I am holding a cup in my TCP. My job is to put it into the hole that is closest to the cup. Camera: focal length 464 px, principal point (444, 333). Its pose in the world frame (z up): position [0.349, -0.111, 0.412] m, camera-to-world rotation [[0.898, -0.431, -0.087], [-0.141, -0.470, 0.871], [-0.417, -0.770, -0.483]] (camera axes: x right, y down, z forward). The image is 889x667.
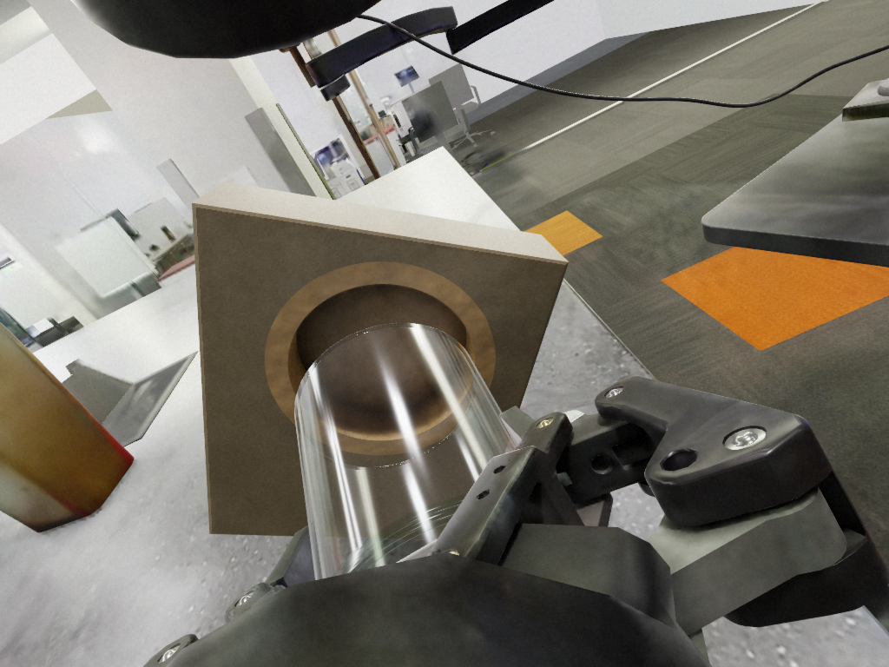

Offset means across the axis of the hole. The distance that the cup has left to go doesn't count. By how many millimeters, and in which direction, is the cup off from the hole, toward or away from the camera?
10.8 mm away from the camera
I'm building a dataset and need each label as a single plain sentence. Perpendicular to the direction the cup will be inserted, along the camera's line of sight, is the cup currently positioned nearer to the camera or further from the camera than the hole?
It is positioned further from the camera.
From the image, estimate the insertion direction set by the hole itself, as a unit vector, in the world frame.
[0.02, 1.00, 0.00]
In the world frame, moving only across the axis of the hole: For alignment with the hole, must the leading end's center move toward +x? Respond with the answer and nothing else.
Yes
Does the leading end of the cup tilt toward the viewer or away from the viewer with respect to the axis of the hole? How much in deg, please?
Toward, 3°
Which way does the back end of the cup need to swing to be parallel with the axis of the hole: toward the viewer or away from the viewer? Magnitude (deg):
Toward, 3°
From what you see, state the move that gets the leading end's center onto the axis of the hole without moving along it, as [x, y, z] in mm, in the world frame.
[2.9, -0.1, 10.7]
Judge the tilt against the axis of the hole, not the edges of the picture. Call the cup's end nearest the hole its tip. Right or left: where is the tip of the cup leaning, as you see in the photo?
left
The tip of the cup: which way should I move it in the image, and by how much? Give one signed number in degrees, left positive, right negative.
-11°
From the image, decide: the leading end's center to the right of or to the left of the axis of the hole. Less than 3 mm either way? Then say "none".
none
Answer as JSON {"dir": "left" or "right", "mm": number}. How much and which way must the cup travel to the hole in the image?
{"dir": "left", "mm": 2.4}
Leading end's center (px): (389, 400)
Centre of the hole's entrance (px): (384, 369)
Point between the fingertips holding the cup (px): (420, 482)
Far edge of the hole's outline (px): (385, 440)
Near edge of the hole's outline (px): (382, 283)
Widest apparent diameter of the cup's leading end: 186 px
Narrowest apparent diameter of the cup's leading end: 139 px
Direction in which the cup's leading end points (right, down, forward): [-0.31, -0.51, 0.80]
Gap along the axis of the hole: 8.9 mm
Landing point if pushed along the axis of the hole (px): (389, 389)
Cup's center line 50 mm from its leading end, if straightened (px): (392, 487)
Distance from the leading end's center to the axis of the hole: 11.1 mm
